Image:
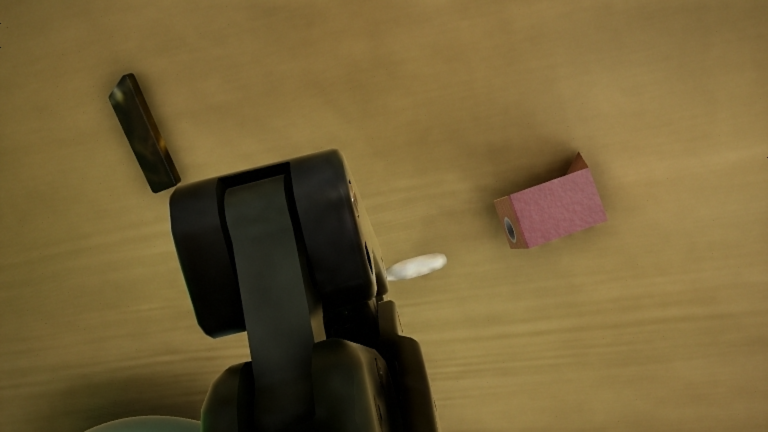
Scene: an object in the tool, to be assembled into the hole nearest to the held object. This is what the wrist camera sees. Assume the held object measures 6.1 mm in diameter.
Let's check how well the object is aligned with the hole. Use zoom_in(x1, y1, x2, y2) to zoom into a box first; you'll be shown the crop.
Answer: zoom_in(390, 150, 590, 350)
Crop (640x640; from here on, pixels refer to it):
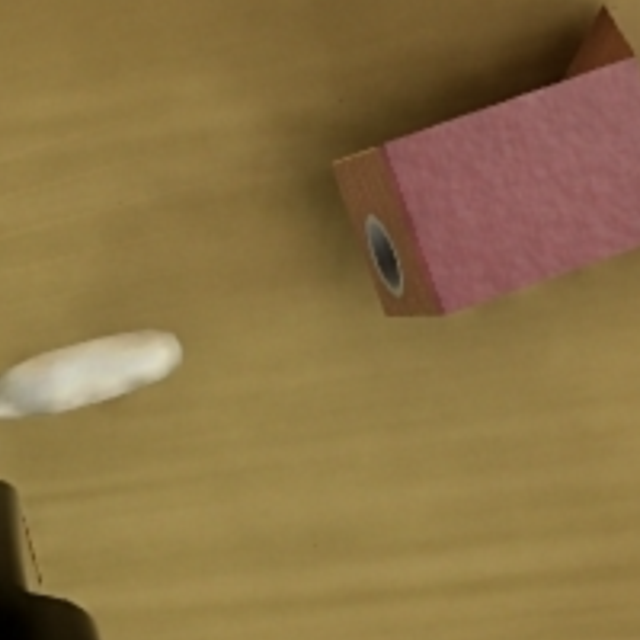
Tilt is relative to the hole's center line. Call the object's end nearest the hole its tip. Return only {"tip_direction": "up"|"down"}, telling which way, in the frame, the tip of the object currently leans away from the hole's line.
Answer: {"tip_direction": "down"}
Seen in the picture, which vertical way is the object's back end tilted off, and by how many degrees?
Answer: Up, 4°
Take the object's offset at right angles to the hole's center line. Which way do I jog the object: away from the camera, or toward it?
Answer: away
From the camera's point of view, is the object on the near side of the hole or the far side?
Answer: The near side.
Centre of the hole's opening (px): x=384, y=255
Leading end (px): x=181, y=346
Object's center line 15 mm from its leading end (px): x=39, y=386
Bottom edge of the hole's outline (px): x=397, y=289
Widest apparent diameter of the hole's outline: 72 px
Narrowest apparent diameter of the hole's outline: 19 px
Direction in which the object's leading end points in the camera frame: [0.96, -0.27, 0.05]
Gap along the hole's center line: 26 mm
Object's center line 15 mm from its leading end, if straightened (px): x=42, y=395
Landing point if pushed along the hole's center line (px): x=414, y=264
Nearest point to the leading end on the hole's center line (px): x=163, y=333
